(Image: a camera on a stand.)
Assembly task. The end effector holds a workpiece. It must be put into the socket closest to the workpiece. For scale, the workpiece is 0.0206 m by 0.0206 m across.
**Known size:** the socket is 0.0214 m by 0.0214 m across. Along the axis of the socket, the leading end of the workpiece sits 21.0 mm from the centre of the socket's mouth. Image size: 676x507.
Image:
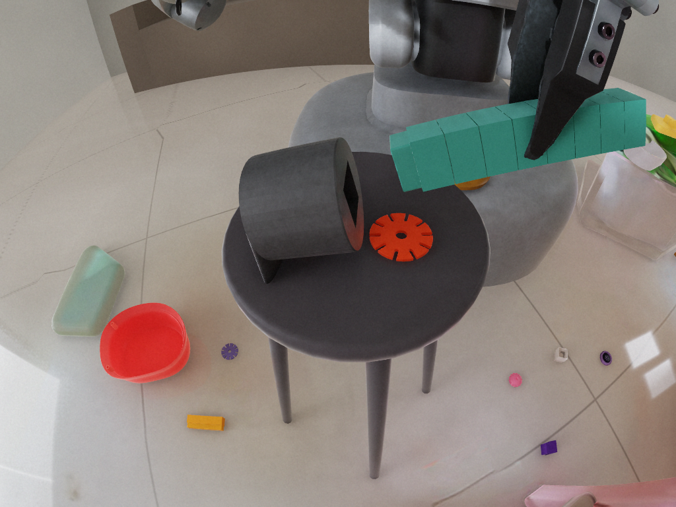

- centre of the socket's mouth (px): (351,193)
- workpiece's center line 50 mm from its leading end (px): (514,135)
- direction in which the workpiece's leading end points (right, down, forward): [-0.93, 0.21, 0.31]
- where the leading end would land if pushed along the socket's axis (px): (345,170)
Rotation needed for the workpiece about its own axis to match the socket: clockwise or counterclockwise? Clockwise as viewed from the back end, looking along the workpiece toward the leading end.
counterclockwise
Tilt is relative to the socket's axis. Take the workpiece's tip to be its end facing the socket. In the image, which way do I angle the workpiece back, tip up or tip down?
Tip up
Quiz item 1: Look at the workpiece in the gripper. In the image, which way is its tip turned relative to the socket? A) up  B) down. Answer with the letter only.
B
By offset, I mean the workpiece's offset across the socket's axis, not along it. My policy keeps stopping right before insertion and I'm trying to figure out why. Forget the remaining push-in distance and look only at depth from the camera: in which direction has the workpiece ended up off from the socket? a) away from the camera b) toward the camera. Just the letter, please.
b
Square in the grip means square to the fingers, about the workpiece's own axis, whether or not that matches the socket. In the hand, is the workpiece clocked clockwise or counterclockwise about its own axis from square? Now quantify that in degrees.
clockwise, 6.5°
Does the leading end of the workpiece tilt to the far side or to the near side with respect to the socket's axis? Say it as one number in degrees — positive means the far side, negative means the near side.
1.6
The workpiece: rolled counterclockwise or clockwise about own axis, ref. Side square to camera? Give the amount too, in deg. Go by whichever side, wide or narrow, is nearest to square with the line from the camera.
counterclockwise, 21.5°
